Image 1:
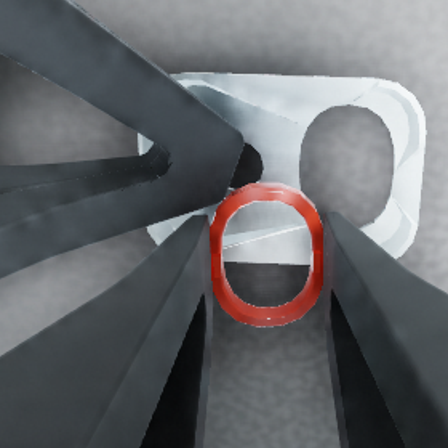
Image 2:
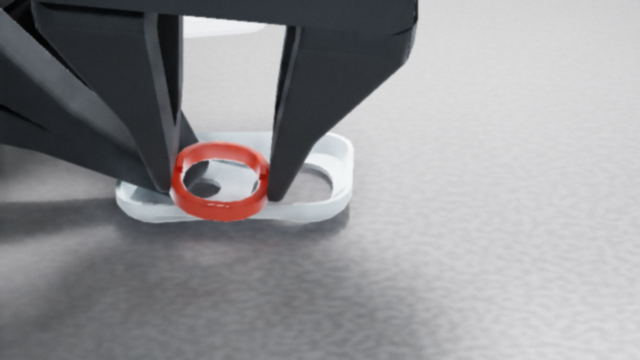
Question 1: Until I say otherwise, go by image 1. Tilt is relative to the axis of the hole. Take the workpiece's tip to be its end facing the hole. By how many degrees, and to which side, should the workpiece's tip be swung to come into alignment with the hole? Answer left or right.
7 degrees, right
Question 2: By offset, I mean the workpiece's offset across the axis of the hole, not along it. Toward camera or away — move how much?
14.6 mm toward the camera.
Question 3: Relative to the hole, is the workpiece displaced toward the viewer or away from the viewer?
Away from the viewer
